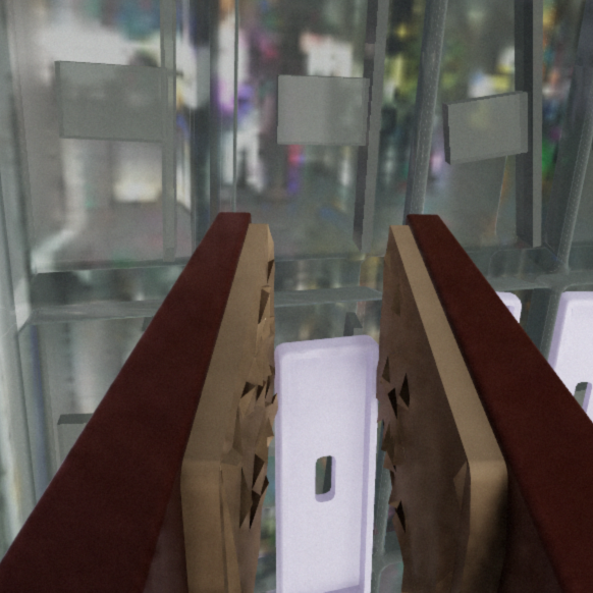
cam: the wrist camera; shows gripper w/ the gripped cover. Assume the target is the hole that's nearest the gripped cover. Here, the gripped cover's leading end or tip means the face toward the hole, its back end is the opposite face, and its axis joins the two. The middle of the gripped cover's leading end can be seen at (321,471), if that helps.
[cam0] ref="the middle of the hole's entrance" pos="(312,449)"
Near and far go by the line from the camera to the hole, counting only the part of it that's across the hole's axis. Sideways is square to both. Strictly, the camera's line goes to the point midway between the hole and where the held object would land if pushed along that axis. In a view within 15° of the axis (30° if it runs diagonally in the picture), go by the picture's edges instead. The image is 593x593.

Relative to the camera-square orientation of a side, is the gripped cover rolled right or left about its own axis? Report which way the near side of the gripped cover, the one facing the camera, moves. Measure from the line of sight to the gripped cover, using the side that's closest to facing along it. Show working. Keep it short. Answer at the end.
Across its leading end, its midline runs from (274,479) to (366,464)
Square to the camera, that would run from (278,495) to (363,448)
So it's rolled about 23° right
=> Right
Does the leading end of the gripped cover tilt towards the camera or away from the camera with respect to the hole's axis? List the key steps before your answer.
Leading end at (321,471)
10 mm back along its center line: (347,522)
If it were straight, that would be at (349,528)
The difference has a component of 5.4 px towards the camera
At about 6.64 px/mm, that's 5.4 / 6.64 = 0.8 mm
Its back end leans asin(0.8 / 10) = 5° that way, so its leading end points away from the camera
=> Away
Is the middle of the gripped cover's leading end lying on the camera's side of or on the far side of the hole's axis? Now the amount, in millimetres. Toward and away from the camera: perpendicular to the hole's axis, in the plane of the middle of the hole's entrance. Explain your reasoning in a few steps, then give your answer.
Leading end at (321,471), hole at (312,449)
Gap along the axis ≈ 4.3 mm
Pushed straight in, it lands at (311,451)
Its miss has a component of 1.1 px away from the camera
Scale that way ≈ 6.04 px/mm
Offset = 1.1 / 6.04 = 0.2 mm
=> 0.2 mm to the far side
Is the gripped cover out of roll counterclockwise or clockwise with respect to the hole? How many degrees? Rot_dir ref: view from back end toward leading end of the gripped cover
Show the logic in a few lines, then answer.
Across its leading end, its midline runs from (274,479) to (366,464)
Matched to the hole, that would run from (274,478) to (366,465)
So it's rolled about 1° counterclockwise
=> 1 degree counterclockwise
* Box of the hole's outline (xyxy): [229, 298, 401, 588]
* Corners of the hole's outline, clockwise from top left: (233,311), (401,298), (373,558), (229,588)
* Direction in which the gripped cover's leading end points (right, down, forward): [-0.29, -0.26, 0.92]
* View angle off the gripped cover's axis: 37 degrees
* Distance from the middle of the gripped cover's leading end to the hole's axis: 0.2 mm
